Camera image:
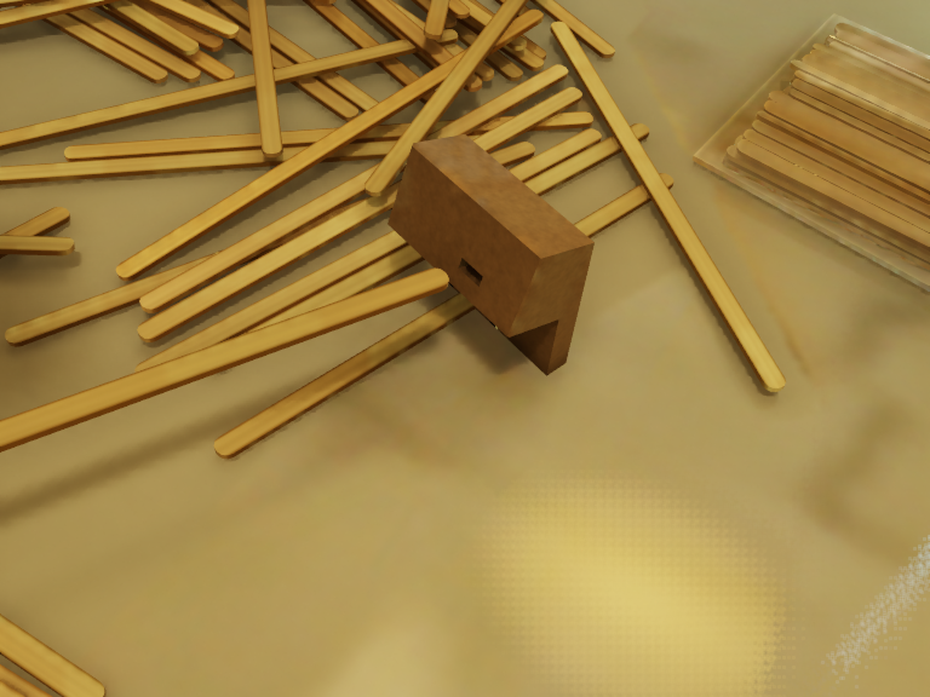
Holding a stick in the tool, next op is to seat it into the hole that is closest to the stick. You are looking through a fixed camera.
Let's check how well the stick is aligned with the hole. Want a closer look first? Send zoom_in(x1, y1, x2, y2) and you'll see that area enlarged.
zoom_in(320, 190, 550, 420)
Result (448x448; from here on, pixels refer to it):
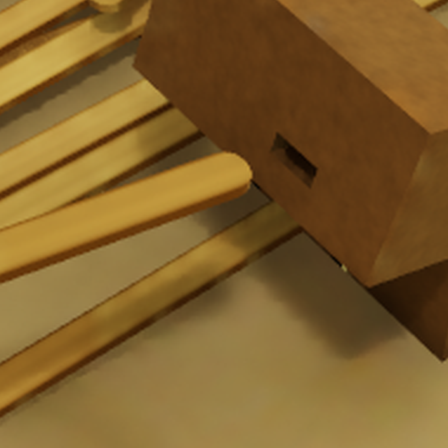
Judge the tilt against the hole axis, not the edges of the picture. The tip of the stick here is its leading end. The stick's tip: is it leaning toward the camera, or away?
toward
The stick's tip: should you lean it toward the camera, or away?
away
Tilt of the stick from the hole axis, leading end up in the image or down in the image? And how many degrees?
3 deg up
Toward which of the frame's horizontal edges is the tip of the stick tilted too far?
Toward the top edge
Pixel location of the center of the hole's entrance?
[293, 160]
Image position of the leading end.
[246, 167]
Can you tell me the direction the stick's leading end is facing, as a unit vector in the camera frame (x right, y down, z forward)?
[0.84, -0.33, 0.42]
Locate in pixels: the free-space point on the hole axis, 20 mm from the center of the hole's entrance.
[141, 205]
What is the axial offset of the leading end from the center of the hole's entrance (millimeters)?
7.1
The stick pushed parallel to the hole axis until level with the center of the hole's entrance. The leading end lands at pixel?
[298, 152]
